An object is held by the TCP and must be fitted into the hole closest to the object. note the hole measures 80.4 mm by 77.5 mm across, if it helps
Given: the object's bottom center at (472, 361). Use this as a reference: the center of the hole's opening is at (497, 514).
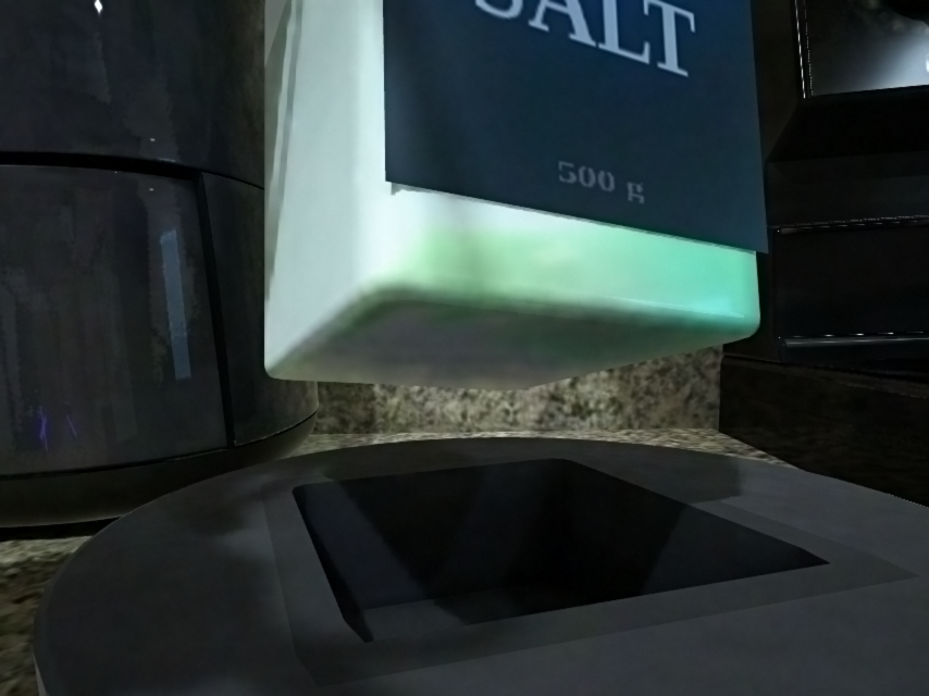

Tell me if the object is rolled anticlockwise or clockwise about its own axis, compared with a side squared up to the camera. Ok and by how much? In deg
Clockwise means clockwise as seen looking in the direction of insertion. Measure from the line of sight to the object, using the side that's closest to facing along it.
31° anticlockwise
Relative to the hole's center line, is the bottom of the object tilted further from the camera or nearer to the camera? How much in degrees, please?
15° nearer
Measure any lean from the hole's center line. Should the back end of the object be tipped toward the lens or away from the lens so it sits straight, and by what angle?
Toward the lens, 15°
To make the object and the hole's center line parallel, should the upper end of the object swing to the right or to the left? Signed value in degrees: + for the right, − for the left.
1
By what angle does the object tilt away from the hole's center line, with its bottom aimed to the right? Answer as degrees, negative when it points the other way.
1
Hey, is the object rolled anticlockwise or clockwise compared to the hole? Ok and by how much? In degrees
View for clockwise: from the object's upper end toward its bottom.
8° anticlockwise
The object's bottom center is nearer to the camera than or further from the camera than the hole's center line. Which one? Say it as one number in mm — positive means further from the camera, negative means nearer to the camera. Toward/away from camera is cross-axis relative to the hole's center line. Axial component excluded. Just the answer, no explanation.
2.3
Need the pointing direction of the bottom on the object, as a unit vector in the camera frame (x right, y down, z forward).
[0.01, 1.00, -0.09]
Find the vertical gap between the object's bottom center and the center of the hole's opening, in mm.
31.5
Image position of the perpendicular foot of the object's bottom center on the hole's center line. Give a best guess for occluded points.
(495, 361)
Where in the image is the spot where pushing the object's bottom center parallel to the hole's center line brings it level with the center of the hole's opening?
(475, 511)
